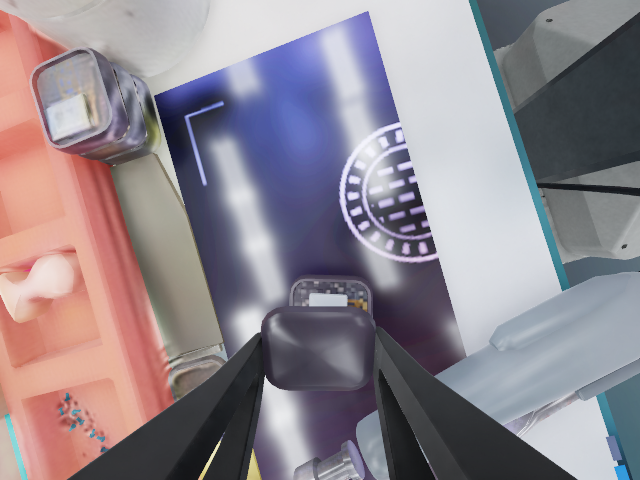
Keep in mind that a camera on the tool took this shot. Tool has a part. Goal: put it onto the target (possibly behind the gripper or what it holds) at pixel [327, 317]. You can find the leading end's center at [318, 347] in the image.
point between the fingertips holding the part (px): [318, 341]
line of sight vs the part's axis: 37°
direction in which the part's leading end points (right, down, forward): [0.01, -0.27, 0.96]
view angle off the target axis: 18°
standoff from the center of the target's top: 38.7 mm
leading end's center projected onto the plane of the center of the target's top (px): [327, 316]

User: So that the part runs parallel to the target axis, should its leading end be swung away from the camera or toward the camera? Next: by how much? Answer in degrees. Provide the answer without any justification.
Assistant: away, 12°

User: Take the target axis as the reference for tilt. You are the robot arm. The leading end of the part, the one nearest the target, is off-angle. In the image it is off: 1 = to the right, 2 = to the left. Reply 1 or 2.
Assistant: 2

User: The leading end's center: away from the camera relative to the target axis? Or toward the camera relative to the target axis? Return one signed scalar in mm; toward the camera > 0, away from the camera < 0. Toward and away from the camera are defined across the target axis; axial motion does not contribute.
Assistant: +0.4
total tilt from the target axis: 16°
